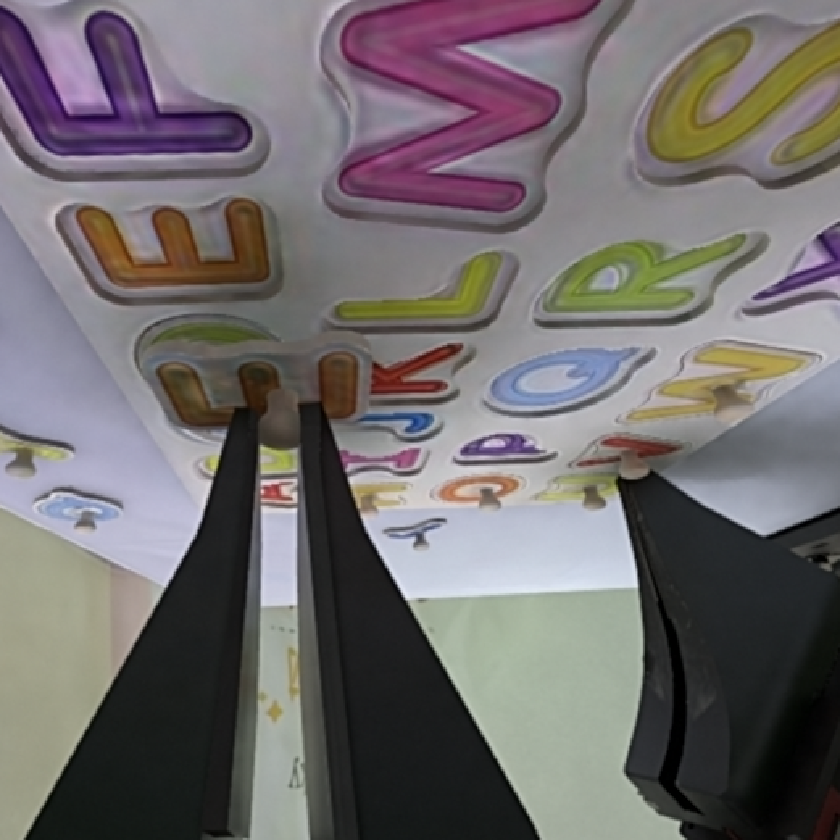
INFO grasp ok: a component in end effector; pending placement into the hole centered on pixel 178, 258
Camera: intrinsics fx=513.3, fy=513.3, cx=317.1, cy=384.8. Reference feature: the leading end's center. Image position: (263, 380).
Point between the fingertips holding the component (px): (281, 444)
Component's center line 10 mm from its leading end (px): (262, 421)
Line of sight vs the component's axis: 56 degrees
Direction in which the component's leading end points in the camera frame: [-0.04, -0.83, 0.55]
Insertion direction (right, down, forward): [-0.03, -0.86, 0.51]
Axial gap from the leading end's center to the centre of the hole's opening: 27.2 mm
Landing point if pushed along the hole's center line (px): (265, 282)
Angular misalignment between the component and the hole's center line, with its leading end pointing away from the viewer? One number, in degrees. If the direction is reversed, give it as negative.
+3
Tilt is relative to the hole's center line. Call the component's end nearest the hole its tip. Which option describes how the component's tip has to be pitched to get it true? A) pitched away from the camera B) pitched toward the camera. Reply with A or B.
B
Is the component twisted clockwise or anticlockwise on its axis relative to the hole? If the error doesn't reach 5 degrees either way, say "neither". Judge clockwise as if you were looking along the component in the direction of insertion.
neither
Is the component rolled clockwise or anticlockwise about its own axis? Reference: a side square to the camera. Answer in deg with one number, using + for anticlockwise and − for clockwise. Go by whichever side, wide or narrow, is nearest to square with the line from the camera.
+8
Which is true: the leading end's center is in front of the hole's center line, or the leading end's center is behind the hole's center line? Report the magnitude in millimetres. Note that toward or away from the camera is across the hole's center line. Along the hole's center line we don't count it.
Behind, 4.5 mm
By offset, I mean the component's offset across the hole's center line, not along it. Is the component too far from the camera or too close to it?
Too far from the camera, by 4.5 mm.
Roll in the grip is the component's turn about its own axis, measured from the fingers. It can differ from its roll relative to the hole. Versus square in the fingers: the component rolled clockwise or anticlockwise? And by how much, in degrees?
Anticlockwise, 7 degrees
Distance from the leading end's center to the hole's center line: 20.5 mm
